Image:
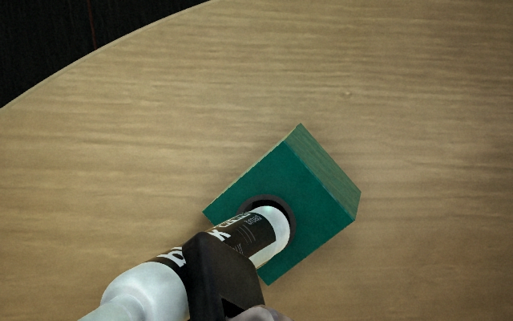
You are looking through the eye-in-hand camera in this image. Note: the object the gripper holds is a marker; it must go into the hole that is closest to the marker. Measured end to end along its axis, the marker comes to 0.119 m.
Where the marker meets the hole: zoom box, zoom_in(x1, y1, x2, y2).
zoom_in(180, 160, 340, 320)
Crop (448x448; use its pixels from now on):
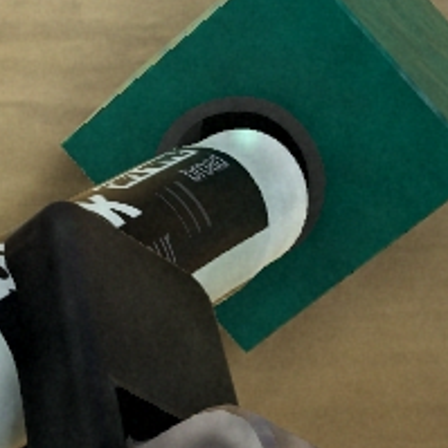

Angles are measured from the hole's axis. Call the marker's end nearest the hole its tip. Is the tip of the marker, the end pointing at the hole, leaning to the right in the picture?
Yes

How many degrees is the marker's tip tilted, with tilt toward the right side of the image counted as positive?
6°
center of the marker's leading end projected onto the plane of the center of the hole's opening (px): (256, 170)

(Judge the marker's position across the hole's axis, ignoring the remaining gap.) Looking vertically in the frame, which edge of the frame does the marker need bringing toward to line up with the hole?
The bottom edge

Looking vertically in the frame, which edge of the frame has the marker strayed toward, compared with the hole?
The top edge

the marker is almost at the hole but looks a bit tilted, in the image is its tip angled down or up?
its tip is angled down.
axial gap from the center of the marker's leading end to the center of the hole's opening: 9.8 mm
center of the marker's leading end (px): (240, 196)
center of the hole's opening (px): (235, 179)
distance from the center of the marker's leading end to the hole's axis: 3.2 mm
